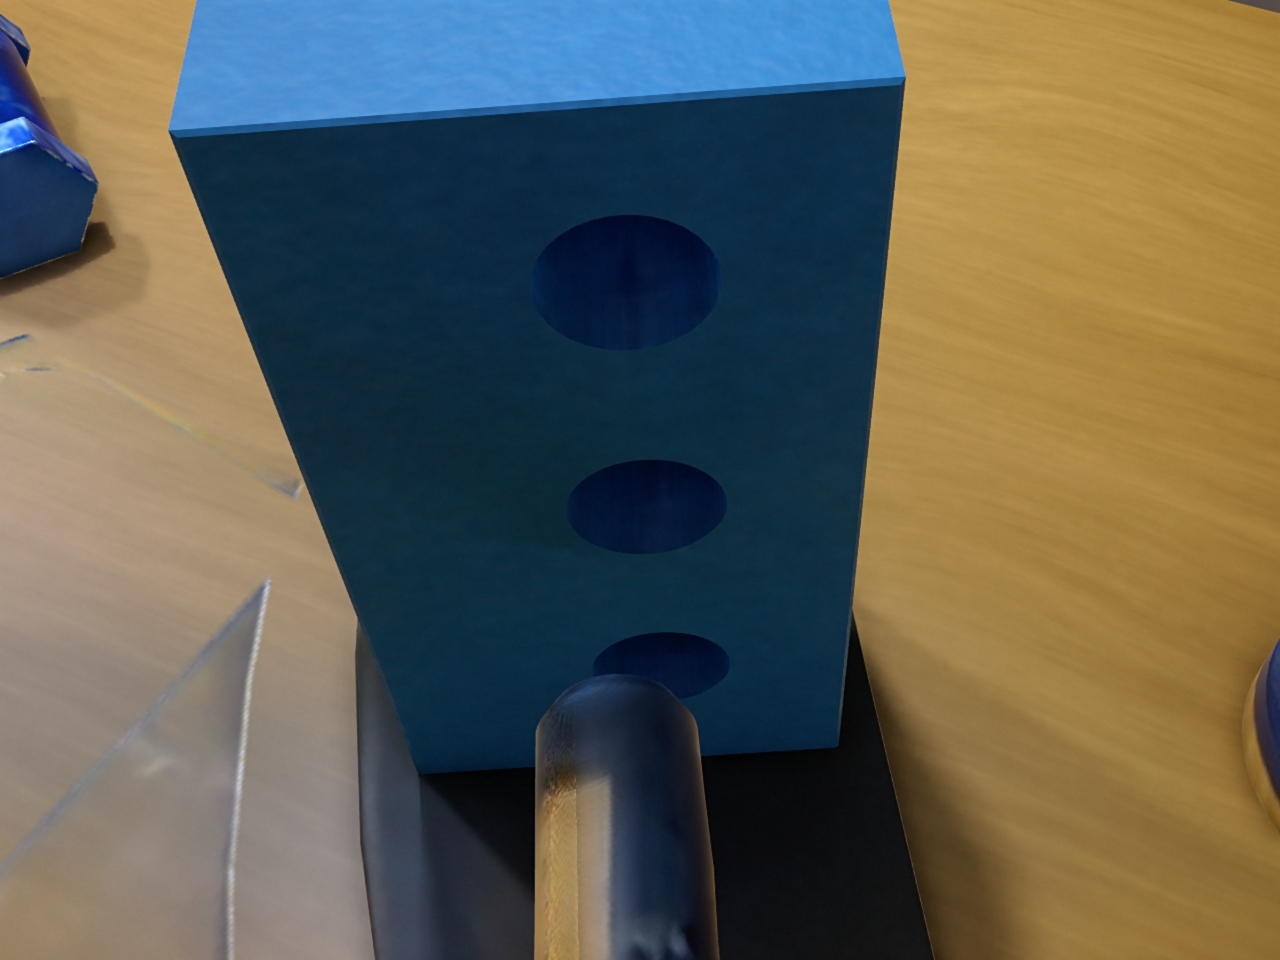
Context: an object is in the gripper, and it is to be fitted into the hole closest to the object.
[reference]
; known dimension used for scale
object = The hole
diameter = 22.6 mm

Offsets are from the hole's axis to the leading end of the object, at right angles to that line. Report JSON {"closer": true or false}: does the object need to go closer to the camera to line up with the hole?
{"closer": true}

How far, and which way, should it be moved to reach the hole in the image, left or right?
5 mm right

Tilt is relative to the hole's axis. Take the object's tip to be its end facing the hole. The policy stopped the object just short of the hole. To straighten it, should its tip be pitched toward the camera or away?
Its tip should be pitched toward the camera.

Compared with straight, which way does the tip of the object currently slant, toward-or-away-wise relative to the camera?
Away from the camera
